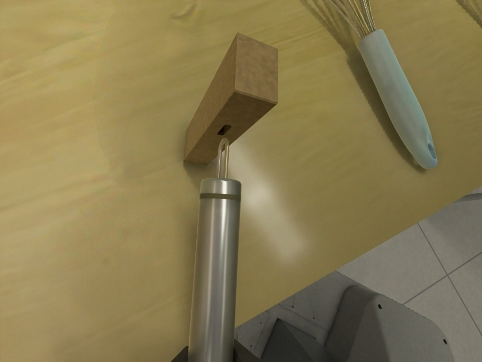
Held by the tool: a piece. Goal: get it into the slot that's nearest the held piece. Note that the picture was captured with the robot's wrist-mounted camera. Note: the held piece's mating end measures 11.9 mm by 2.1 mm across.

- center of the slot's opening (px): x=224, y=130
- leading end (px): x=224, y=138
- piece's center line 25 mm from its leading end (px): x=220, y=189
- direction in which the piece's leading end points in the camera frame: [0.05, -0.99, 0.14]
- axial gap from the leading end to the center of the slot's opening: 6.2 mm
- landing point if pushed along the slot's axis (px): x=224, y=126
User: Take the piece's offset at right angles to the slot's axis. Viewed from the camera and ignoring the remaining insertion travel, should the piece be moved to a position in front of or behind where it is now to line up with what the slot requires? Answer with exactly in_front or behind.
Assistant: behind
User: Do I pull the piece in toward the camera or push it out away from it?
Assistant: Push it out away from the camera, 4.4 mm.
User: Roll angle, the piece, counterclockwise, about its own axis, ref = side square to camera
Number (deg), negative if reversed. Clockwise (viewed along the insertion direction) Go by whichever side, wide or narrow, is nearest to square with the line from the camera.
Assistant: -19.6
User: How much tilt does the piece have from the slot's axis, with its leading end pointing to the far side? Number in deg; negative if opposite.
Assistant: -4.5
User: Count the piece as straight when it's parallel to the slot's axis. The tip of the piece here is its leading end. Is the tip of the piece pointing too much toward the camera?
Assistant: Yes
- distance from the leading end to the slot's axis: 4.4 mm
